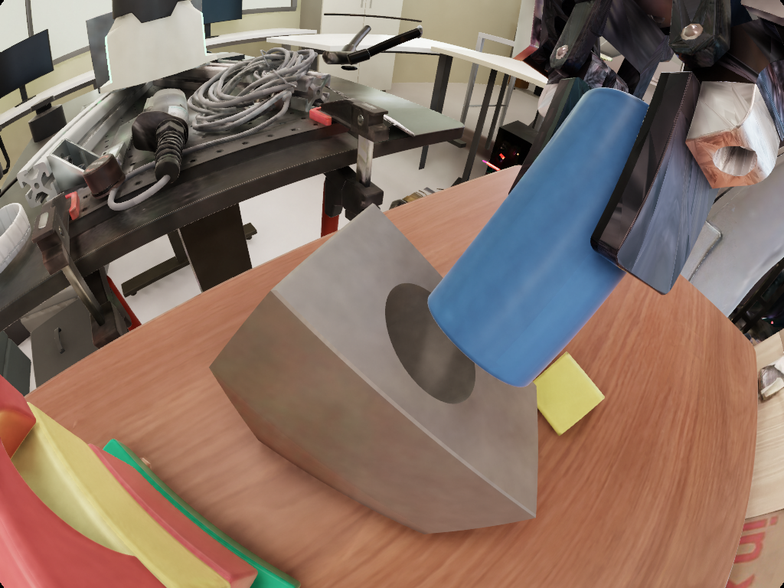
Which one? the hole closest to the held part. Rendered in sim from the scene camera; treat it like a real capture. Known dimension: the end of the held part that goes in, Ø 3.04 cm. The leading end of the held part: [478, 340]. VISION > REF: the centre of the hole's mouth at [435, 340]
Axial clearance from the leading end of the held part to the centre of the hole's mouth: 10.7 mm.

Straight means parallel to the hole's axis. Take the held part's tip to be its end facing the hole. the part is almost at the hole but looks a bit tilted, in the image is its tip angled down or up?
its tip is angled down.

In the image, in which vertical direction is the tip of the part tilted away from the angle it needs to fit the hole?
Down

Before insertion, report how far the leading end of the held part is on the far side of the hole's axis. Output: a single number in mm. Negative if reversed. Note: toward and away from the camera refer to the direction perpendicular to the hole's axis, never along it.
-1

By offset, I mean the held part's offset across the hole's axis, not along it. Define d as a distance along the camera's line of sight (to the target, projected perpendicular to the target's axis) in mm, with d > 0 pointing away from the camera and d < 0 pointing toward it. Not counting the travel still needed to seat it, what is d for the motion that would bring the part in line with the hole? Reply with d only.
1

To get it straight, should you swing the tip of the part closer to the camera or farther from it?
farther

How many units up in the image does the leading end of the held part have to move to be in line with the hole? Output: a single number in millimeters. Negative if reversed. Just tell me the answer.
5

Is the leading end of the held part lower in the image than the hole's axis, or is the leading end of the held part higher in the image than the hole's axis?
lower
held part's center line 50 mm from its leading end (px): [615, 165]
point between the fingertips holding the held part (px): [578, 242]
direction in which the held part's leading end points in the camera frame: [-0.57, 0.76, 0.32]
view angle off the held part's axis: 74.7°
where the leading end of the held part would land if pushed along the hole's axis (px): [442, 359]
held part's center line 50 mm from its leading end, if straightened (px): [675, 216]
